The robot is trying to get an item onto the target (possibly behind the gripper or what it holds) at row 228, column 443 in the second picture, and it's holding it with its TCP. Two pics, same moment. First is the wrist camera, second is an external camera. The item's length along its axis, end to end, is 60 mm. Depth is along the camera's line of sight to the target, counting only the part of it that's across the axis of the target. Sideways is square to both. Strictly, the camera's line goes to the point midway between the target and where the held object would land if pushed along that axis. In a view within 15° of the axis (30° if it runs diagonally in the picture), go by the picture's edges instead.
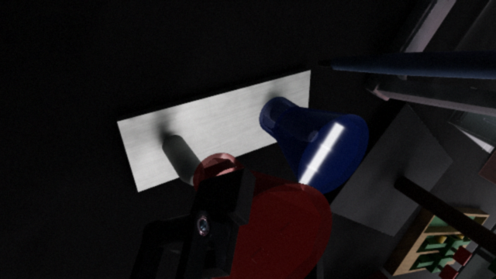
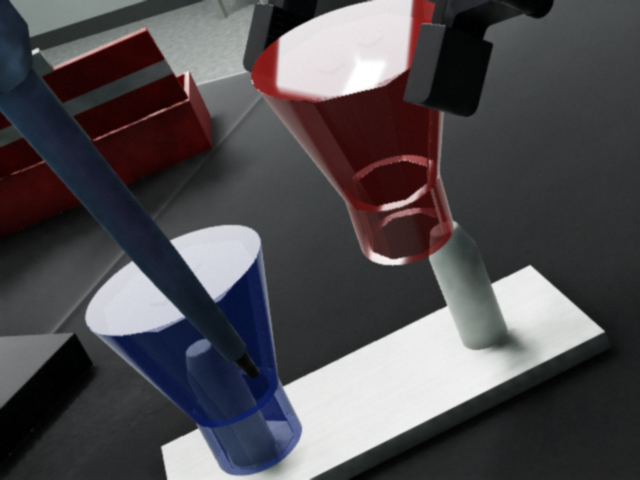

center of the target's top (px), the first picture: (197,179)
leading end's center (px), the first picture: (217,176)
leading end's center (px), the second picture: (407,235)
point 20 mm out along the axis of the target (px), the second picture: (419,167)
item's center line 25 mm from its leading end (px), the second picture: (384,161)
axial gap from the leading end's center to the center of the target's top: 2.5 mm
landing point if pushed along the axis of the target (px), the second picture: (410,243)
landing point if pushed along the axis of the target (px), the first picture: (215,173)

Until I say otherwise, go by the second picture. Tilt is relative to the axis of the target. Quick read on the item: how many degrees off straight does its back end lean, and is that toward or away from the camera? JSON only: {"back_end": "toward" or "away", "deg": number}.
{"back_end": "toward", "deg": 8}

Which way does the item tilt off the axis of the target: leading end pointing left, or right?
left

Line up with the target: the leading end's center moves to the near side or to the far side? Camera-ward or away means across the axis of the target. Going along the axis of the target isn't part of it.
far side

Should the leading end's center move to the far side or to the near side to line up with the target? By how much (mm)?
1.3 mm to the far side

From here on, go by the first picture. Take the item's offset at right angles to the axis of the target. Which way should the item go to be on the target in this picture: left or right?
left
